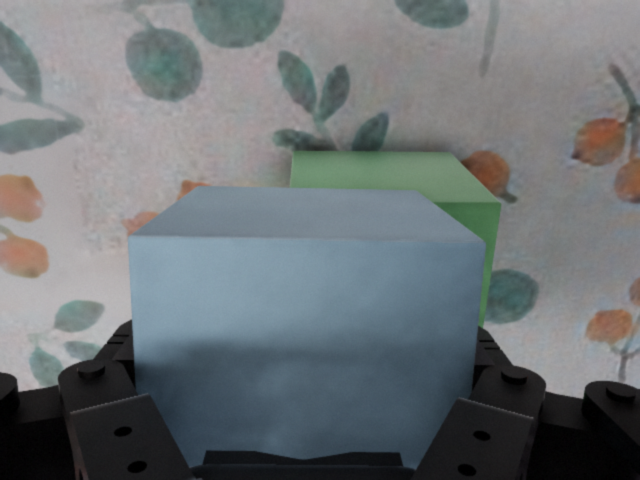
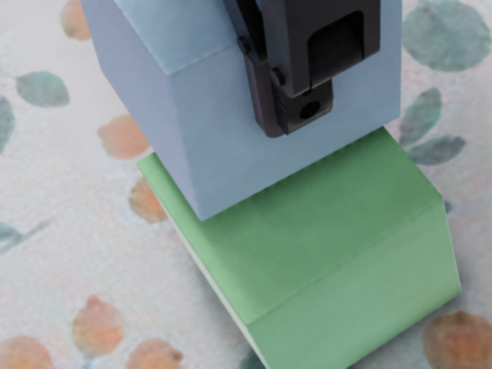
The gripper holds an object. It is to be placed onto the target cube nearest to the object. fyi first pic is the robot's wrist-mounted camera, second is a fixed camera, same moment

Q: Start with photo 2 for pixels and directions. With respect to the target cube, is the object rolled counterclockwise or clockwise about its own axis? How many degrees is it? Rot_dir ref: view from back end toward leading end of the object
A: 0.6° clockwise

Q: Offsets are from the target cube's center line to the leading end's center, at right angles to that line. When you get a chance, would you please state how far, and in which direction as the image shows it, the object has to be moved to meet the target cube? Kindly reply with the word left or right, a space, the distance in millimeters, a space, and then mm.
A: right 1 mm

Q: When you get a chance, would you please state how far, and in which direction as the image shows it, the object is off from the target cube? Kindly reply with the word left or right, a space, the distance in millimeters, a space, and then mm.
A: left 1 mm

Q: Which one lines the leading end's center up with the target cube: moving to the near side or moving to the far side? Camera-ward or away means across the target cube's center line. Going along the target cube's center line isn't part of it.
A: Near side

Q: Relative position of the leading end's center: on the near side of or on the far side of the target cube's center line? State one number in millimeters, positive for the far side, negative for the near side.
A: 29

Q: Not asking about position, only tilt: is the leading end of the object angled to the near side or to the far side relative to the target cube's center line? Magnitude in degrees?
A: 2.1° to the near side

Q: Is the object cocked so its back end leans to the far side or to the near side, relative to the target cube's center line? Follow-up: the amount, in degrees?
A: 2.1° to the far side

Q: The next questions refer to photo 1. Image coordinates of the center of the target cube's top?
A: (388,298)

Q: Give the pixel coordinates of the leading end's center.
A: (305,293)

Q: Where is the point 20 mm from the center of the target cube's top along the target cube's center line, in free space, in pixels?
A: (397,328)

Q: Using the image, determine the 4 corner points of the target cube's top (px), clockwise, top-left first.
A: (286,199), (503,202), (476,383), (287,382)

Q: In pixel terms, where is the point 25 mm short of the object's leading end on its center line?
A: (305,322)

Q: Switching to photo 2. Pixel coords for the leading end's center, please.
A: (247,93)

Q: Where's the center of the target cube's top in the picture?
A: (283,178)

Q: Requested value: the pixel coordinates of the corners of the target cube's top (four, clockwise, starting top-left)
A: (134,162), (318,45), (444,196), (244,327)

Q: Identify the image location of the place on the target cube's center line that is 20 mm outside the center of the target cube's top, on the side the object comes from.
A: (270,145)

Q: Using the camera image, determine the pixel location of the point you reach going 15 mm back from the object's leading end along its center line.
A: (242,63)

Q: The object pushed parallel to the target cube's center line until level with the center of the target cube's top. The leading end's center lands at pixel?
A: (252,106)

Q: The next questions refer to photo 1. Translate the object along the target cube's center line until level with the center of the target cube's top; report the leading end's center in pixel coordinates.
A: (305,282)
